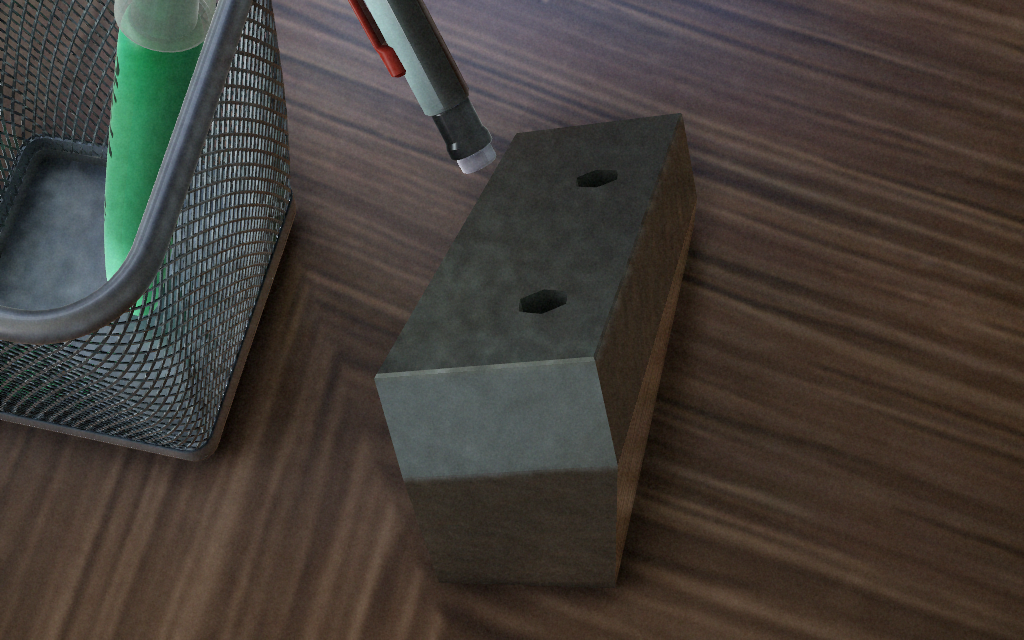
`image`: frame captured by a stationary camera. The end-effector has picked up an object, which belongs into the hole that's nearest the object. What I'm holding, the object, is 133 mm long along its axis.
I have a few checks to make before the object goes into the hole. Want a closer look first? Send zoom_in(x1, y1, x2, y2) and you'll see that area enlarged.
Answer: zoom_in(330, 0, 720, 390)
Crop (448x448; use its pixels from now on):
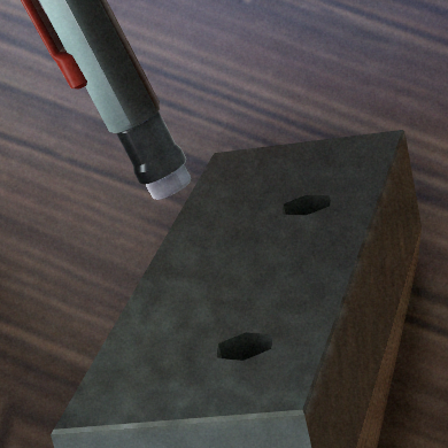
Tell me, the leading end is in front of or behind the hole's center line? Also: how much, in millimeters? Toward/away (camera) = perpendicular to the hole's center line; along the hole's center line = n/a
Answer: 2.3 mm behind
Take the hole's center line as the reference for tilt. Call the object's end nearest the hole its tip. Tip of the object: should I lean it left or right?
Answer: Left.
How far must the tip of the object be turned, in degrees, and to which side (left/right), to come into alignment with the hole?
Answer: 14.2 degrees, left
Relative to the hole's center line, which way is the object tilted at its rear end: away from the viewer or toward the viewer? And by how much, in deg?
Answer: 8.0 degrees away
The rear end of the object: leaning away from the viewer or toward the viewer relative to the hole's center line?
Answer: Away
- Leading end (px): (173, 190)
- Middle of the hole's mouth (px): (244, 346)
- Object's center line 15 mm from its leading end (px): (125, 100)
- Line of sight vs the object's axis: 78.4 degrees
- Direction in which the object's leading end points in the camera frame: [0.45, 0.84, 0.29]
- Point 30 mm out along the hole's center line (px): (202, 163)
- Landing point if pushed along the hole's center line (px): (210, 347)
